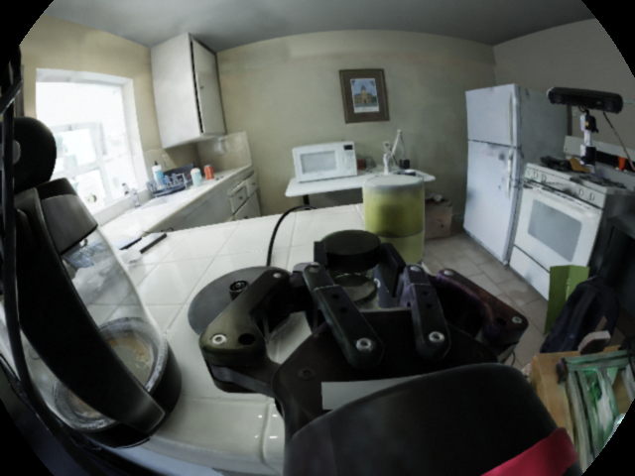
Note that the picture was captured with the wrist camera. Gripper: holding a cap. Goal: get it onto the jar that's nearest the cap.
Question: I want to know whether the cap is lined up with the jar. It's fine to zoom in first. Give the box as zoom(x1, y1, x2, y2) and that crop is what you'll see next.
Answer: zoom(300, 220, 400, 320)
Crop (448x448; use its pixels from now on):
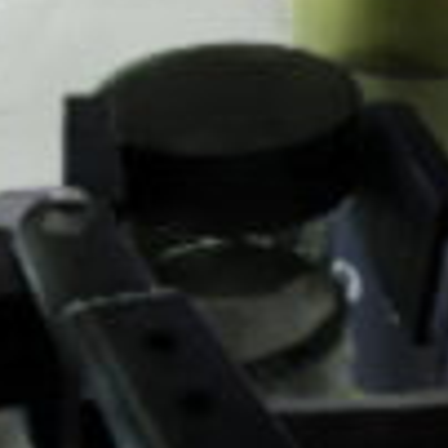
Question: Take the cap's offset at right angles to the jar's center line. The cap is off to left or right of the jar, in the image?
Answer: Right
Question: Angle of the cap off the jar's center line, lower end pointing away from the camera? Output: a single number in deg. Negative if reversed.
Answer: -1
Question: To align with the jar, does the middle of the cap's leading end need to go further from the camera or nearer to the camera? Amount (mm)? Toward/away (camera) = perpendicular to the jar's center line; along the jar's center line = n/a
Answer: nearer, 1.7 mm
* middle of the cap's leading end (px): (227, 171)
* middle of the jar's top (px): (223, 239)
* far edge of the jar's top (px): (219, 182)
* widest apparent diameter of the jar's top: 225 px
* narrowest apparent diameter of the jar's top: 123 px
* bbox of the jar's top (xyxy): [110, 182, 334, 305]
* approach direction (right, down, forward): [0.13, 0.91, 0.40]
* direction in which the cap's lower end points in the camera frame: [0.11, 0.91, 0.40]
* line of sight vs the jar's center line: 57 degrees
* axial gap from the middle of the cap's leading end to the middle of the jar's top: 12.0 mm
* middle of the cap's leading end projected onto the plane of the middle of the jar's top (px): (232, 232)
